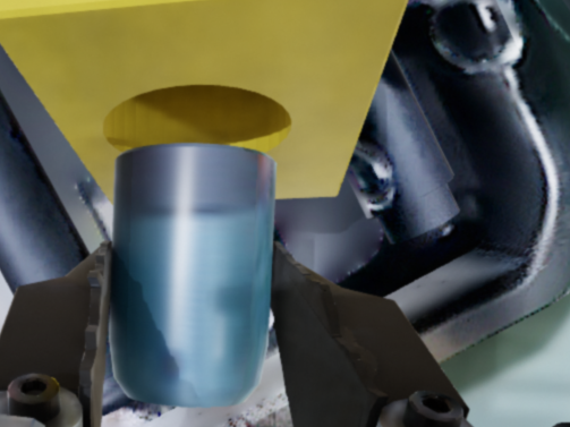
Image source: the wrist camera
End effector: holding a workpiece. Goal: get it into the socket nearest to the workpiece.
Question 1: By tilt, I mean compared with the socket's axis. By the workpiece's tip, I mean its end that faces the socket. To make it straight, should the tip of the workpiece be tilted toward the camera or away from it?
The tip should be tilted 11° away from the camera.
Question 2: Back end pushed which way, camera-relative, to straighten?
Toward the camera.
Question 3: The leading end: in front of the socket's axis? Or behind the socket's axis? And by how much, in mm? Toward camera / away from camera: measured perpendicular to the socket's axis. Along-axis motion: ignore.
in front, 0.2 mm
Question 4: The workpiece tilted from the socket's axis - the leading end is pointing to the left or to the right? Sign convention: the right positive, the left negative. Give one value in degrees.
2
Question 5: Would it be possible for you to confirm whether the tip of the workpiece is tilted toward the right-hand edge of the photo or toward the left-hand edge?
It is tilted toward the right-hand edge.
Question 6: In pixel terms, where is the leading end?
(195, 160)
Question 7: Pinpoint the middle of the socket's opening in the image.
(196, 131)
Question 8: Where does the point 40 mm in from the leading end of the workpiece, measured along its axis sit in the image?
(186, 373)
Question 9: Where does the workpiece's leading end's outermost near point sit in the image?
(194, 142)
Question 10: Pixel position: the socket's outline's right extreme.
(290, 129)
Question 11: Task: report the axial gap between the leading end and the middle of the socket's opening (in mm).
5.8 mm
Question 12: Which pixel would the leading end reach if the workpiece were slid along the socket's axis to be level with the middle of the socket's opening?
(195, 130)
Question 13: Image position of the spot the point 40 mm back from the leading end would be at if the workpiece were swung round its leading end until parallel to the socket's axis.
(194, 375)
